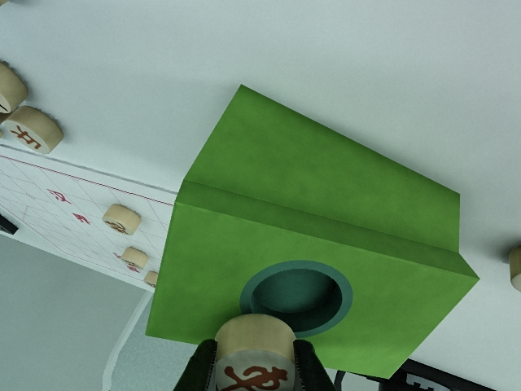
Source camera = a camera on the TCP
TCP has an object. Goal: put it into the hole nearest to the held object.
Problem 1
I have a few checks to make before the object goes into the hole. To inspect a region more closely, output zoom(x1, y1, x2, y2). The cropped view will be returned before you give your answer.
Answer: zoom(130, 91, 430, 391)
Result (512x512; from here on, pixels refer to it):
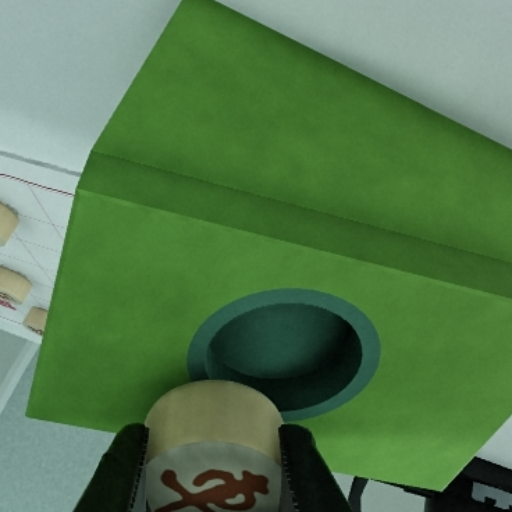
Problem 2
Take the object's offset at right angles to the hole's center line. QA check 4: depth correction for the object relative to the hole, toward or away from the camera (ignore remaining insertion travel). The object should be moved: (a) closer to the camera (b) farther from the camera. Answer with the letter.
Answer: a
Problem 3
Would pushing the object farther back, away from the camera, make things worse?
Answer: Yes
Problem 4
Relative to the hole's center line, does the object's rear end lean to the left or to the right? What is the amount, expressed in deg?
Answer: 1° left
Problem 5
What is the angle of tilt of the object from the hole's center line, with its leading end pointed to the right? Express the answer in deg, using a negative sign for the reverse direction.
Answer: 1
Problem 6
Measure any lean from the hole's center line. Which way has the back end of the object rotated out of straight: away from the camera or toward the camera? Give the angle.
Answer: Toward the camera, 5°
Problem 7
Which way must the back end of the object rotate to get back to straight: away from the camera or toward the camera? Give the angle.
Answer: Away from the camera, 5°
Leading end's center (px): [214, 427]
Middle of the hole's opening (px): [283, 361]
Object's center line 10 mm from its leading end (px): [213, 480]
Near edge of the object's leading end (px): [208, 376]
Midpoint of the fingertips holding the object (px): [213, 450]
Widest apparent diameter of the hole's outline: 157 px
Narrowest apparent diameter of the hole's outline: 108 px
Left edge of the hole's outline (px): [205, 366]
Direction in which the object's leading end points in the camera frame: [0.01, -0.44, 0.90]
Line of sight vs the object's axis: 51°
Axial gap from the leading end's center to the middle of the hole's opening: 4.4 mm
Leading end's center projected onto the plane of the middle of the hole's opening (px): [214, 406]
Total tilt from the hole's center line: 5°
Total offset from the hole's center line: 17.0 mm
